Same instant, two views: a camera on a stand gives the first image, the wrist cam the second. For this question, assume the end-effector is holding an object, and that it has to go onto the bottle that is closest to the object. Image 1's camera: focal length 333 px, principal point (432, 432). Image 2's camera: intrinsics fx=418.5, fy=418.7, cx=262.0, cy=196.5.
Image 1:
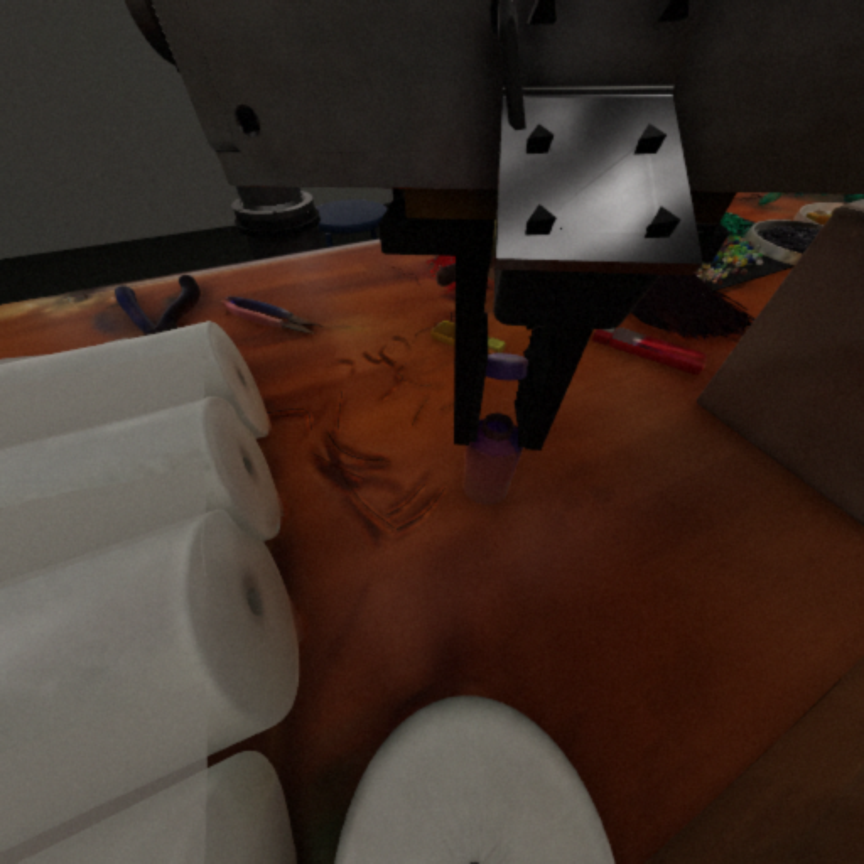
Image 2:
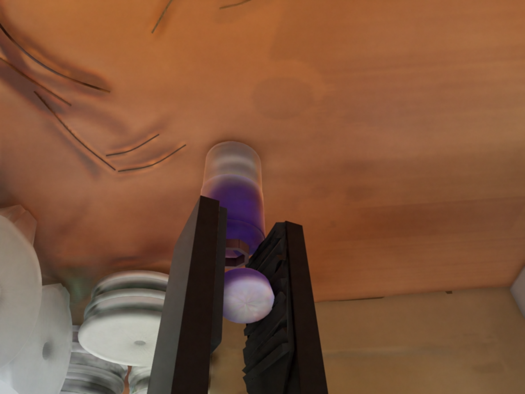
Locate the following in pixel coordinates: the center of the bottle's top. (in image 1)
(498, 423)
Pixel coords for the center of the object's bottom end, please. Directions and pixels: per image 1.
(503, 375)
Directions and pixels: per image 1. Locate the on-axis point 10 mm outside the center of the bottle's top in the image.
(502, 407)
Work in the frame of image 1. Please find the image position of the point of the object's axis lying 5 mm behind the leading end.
(505, 363)
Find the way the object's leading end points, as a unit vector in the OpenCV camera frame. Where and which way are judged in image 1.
[-0.03, 0.89, 0.46]
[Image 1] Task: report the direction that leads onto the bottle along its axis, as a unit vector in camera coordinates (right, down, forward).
[0.01, 0.65, 0.76]
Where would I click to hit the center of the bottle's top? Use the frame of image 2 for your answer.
(230, 258)
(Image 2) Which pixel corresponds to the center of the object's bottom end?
(241, 288)
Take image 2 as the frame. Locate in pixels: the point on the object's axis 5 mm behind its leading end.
(244, 298)
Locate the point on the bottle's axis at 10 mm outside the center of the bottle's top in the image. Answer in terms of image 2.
(229, 283)
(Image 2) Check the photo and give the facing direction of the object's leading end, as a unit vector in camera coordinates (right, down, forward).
[-0.18, -0.42, 0.89]
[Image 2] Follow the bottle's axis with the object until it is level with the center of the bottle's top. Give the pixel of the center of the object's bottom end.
(242, 241)
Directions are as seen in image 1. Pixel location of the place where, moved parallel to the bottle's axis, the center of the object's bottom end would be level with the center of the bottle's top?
(497, 406)
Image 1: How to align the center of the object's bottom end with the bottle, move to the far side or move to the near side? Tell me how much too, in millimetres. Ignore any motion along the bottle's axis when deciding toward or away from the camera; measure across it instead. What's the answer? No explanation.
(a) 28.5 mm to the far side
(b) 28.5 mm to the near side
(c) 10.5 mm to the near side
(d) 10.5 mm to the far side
c
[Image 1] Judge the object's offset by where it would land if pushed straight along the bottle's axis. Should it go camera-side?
Yes.
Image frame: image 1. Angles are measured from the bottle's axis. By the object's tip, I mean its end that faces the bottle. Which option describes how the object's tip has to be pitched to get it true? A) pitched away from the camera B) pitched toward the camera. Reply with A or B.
A
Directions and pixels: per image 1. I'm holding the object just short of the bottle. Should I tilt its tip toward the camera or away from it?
Away from the camera.
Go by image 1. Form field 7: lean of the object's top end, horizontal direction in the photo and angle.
Left, 4°
